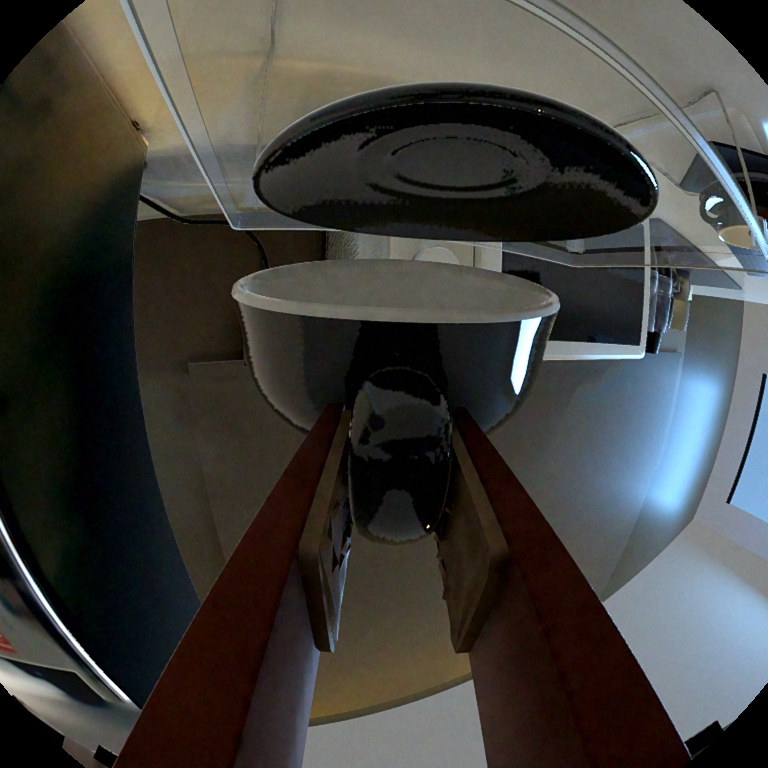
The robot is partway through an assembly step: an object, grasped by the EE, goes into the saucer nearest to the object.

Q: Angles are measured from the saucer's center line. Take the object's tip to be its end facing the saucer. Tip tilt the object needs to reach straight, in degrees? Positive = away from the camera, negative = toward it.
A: +12°
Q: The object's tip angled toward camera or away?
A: toward
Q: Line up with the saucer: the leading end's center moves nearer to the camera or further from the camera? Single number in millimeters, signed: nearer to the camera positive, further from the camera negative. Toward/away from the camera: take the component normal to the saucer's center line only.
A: -20
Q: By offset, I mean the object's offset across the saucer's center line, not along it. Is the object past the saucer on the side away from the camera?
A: No
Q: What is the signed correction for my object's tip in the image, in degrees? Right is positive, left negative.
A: -2°
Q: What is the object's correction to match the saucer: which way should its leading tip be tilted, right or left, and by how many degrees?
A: Left, 2 degrees
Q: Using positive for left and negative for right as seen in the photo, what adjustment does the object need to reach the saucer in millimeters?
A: -21 mm
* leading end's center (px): (396, 270)
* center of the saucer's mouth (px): (455, 205)
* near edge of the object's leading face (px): (368, 300)
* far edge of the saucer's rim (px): (446, 240)
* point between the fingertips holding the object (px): (394, 459)
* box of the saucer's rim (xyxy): [262, 107, 647, 241]
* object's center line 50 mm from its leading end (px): (391, 402)
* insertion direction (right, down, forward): [0.02, -0.97, -0.24]
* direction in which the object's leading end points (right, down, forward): [0.03, -0.90, -0.43]
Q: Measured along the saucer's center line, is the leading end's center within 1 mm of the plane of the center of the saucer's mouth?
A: no
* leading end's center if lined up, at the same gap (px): (454, 277)
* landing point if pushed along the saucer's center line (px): (398, 187)
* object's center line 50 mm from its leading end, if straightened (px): (392, 414)
